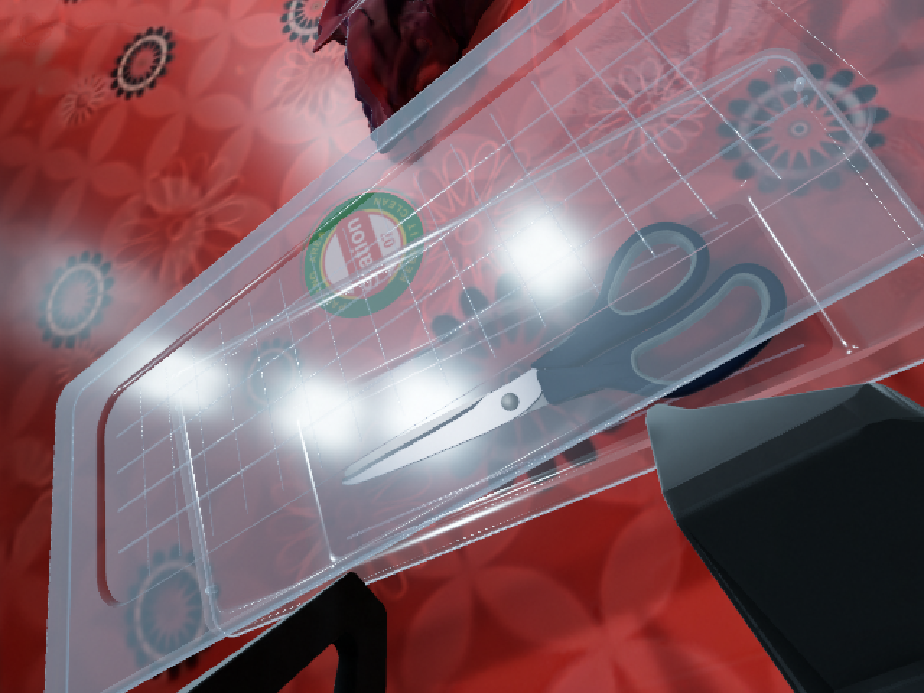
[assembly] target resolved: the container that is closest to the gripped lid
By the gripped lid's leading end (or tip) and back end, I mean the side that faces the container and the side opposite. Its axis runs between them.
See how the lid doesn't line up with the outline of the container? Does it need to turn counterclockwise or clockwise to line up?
clockwise

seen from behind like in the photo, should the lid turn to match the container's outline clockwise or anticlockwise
clockwise

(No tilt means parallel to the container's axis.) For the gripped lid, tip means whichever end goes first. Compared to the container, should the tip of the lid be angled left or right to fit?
Left.

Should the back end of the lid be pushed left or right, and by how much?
Right, 10°

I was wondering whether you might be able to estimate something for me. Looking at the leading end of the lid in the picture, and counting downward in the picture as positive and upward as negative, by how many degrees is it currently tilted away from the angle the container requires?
+6°

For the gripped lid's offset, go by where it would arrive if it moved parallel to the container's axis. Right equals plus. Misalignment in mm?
-11.6 mm

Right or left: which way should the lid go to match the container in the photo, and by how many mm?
Right, 11.6 mm

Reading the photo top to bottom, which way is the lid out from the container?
Toward the bottom

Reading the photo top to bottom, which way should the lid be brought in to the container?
Toward the top
